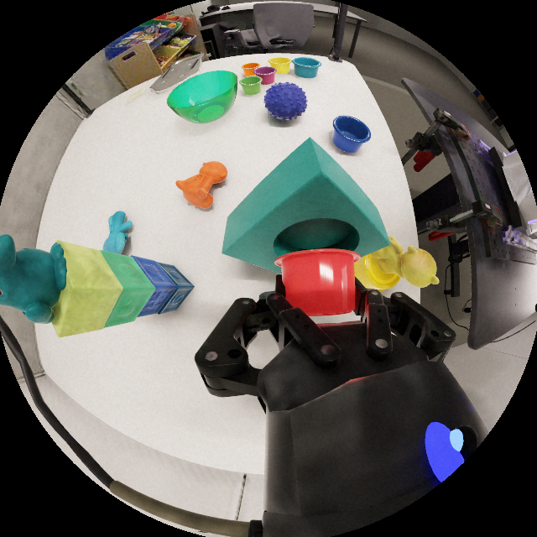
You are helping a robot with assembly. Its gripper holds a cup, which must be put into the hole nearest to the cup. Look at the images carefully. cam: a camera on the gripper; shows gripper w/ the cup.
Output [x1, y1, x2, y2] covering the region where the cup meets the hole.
[230, 180, 410, 360]
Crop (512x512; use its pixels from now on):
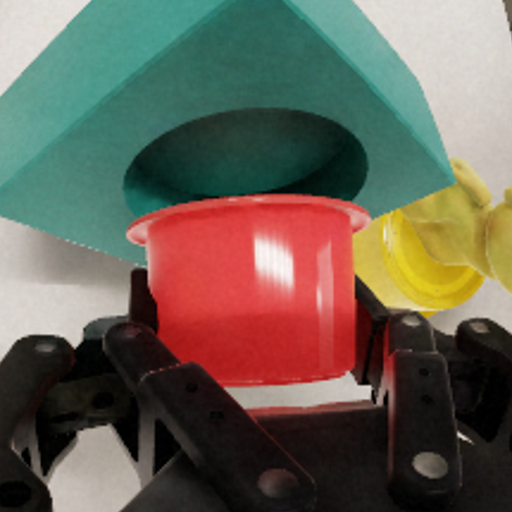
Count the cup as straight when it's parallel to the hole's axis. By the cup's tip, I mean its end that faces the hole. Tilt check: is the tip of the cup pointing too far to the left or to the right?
right
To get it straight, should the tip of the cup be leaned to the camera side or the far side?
Lean it 16° to the far side.
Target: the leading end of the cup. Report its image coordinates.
[248, 223]
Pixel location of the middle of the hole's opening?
[247, 188]
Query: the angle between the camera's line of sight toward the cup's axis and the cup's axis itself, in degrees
79
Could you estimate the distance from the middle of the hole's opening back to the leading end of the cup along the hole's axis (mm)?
11.5
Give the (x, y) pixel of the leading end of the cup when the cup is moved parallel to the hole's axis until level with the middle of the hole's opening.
[244, 189]
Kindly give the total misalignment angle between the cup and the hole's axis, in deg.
16
